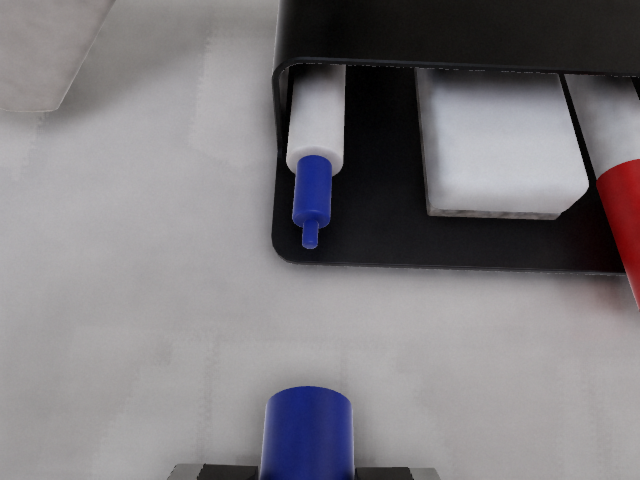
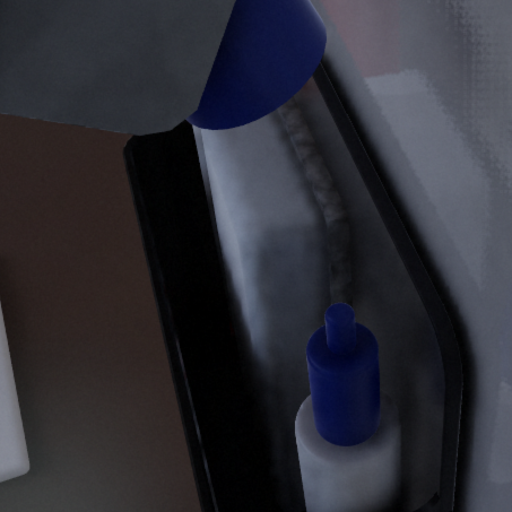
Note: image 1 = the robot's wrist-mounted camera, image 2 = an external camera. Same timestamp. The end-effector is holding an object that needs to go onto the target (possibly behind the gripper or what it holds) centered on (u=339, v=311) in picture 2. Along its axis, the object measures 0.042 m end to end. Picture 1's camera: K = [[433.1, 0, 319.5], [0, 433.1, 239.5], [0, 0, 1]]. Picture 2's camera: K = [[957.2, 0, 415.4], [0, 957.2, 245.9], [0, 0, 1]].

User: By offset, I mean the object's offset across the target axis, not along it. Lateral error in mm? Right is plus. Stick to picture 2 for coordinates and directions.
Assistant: -8.4 mm

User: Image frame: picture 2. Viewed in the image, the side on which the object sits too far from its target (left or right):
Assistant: Left

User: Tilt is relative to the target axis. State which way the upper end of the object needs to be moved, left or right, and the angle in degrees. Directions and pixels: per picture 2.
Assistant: Right, 24 degrees

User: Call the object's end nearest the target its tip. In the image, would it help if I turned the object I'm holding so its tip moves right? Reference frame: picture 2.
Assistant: No

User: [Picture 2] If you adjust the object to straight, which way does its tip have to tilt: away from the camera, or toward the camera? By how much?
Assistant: Toward the camera, 5 degrees
